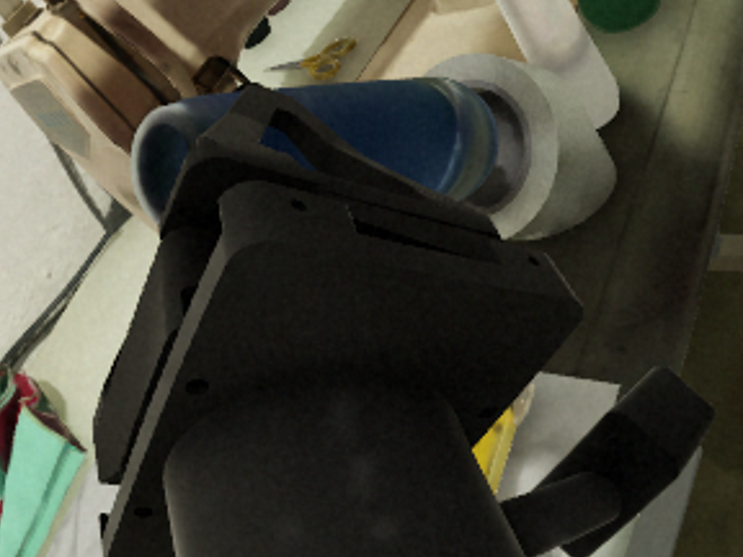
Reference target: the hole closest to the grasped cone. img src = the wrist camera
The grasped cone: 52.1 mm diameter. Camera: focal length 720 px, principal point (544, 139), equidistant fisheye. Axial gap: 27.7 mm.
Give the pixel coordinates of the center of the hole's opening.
(469, 148)
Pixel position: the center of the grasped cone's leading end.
(449, 139)
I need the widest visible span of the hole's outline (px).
125 px
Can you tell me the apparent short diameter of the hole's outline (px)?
106 px
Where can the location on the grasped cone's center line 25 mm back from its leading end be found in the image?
(417, 143)
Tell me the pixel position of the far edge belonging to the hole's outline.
(418, 147)
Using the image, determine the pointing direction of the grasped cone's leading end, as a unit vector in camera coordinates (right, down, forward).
[0.37, -0.05, 0.93]
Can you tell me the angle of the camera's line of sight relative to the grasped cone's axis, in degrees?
30°
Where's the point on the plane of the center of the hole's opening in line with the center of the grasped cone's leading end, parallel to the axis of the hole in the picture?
(482, 141)
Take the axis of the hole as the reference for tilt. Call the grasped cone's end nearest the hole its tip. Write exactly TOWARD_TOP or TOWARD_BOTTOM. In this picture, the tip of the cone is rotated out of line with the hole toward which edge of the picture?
TOWARD_TOP
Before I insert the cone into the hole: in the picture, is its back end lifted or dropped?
Dropped
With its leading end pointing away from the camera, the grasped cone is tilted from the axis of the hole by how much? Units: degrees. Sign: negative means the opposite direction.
3
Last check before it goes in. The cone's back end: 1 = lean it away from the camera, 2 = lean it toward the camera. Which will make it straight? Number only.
1
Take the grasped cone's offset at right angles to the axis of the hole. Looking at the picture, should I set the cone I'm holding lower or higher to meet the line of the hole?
lower
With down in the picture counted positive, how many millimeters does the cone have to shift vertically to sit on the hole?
3.8 mm
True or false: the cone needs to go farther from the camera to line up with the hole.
True
